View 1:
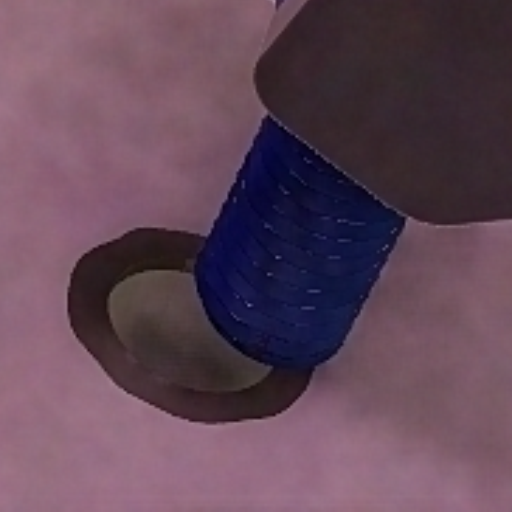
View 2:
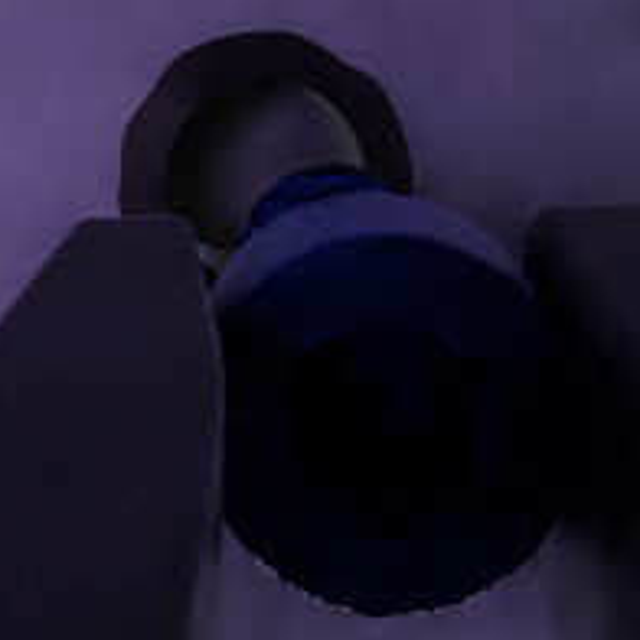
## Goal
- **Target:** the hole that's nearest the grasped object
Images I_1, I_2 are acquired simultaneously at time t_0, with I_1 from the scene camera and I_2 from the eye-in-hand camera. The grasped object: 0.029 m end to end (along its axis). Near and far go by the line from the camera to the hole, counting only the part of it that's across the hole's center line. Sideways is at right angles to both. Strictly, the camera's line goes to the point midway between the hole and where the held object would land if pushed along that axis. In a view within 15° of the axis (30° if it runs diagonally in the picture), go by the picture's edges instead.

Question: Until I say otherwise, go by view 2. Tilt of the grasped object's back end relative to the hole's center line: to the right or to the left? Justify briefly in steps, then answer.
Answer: Leading end at (332, 258)
20 mm back along its center line: (362, 367)
If it were straight, that would be at (420, 344)
The difference has a component of 57.6 px to the left
At about 27.47 px/mm, that's 57.6 / 27.47 = 2.1 mm
Its back end leans asin(2.1 / 20) = 6° that way, so its leading end points to the right
Final answer: left

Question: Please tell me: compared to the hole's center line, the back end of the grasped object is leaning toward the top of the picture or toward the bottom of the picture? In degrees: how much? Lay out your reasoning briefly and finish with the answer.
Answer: Leading end at (332, 258)
20 mm back along its center line: (362, 367)
If it were straight, that would be at (420, 344)
The difference has a component of 23.4 px toward the bottom of the picture
At about 28.04 px/mm, that's 23.4 / 28.04 = 0.8 mm
Its back end leans asin(0.8 / 20) = 2° that way, so its leading end points toward the top of the picture
Final answer: down, 2°

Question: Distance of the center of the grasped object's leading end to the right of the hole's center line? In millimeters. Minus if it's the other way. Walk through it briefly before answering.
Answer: Leading end at (332, 258), hole at (266, 181)
Gap along the axis ≈ 0.8 mm
Pushed straight in, it lands at (329, 255)
Its miss has a component of 62.9 px to the right
Scale that way ≈ 23.03 px/mm
Offset = 62.9 / 23.03 = 2.7 mm
Final answer: 2.7

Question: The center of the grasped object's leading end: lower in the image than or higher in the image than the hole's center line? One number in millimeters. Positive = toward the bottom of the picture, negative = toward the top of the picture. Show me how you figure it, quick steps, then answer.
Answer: Leading end at (332, 258), hole at (266, 181)
Gap along the axis ≈ 0.8 mm
Pushed straight in, it lands at (329, 255)
Its miss has a component of 74.0 px toward the bottom of the picture
Scale that way ≈ 23.39 px/mm
Offset = 74.0 / 23.39 = 3.2 mm
Final answer: 3.2
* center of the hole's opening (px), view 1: (193, 323)
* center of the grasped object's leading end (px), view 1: (268, 302)
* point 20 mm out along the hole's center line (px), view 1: (312, 27)
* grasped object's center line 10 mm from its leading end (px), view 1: (331, 177)
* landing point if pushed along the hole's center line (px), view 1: (264, 313)

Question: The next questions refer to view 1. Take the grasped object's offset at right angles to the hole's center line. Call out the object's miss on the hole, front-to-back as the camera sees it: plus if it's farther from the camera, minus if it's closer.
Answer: +2.8 mm

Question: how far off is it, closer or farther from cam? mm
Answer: farther, 2.8 mm
